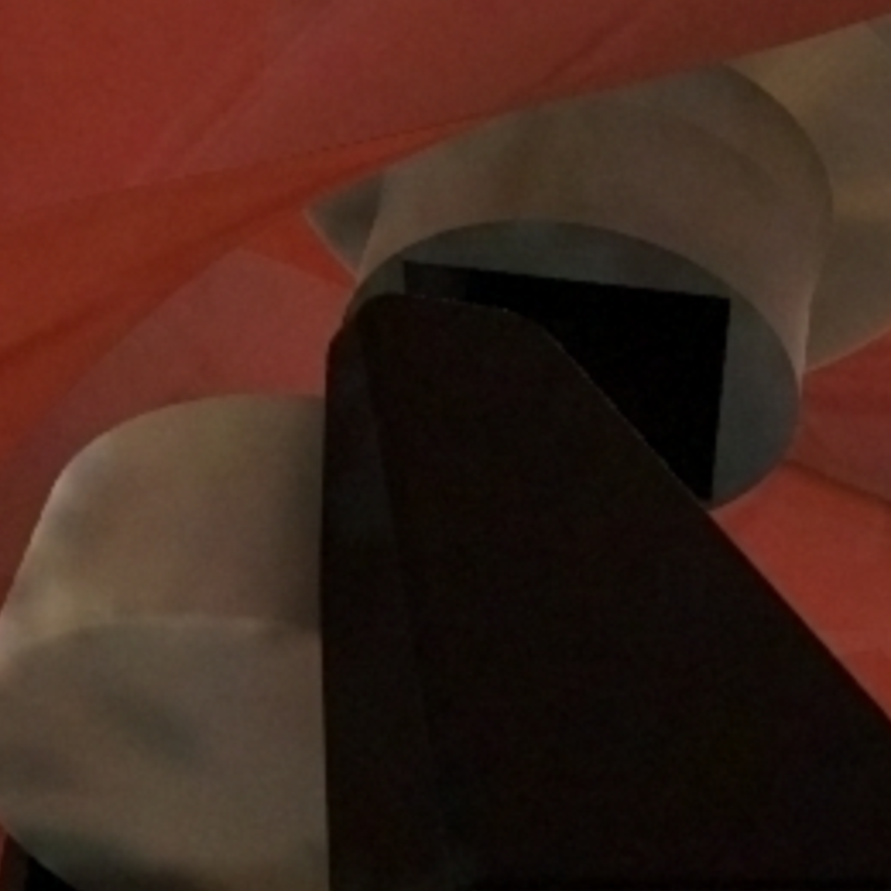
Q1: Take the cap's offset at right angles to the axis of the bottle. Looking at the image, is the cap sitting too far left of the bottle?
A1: Yes

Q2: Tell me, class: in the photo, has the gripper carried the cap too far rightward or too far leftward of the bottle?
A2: It has carried it too far leftward.

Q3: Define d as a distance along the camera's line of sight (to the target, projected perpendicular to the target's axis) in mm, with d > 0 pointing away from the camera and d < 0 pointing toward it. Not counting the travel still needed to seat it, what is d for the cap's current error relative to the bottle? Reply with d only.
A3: -3.0

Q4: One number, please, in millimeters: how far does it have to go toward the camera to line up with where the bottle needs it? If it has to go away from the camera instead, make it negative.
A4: -3.0 mm
